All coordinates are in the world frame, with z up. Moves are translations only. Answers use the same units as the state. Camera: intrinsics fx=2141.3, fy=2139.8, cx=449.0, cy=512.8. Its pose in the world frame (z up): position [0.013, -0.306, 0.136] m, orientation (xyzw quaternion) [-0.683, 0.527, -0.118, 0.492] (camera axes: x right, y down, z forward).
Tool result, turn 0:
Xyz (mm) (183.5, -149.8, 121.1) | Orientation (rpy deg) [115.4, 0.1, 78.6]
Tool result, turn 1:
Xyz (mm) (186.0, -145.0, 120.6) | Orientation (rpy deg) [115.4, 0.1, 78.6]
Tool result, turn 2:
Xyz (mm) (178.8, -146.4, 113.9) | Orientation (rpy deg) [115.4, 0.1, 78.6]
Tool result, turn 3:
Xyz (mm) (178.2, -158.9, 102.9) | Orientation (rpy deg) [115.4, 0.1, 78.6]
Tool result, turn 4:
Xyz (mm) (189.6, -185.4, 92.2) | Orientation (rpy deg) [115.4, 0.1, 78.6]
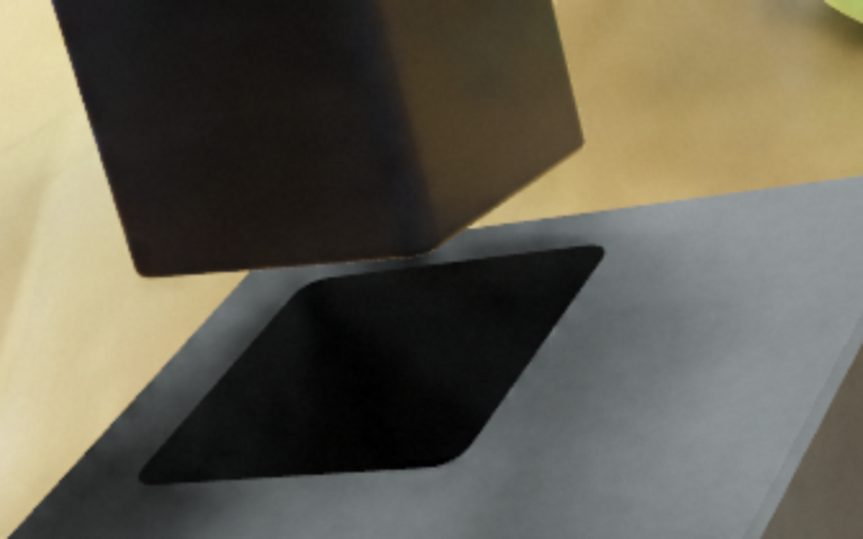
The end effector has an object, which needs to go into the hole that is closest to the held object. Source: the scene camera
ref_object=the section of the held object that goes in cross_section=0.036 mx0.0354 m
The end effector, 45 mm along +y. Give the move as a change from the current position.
(0.0, 45.0, 0.0)

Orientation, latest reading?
[115.4, 0.1, 78.6]

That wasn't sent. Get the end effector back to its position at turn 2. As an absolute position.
(178.8, -146.4, 113.9)

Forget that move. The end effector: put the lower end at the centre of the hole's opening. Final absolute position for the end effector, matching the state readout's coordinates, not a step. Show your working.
Now at (189.6, -185.4, 92.2)
Move by (-8.8, 0.1, -12.4)
x: 189.6 - 8.8 = 180.8
y: -185.4 + 0.1 = -185.3
z: 92.2 - 12.4 = 79.8
So: (180.8, -185.3, 79.8)
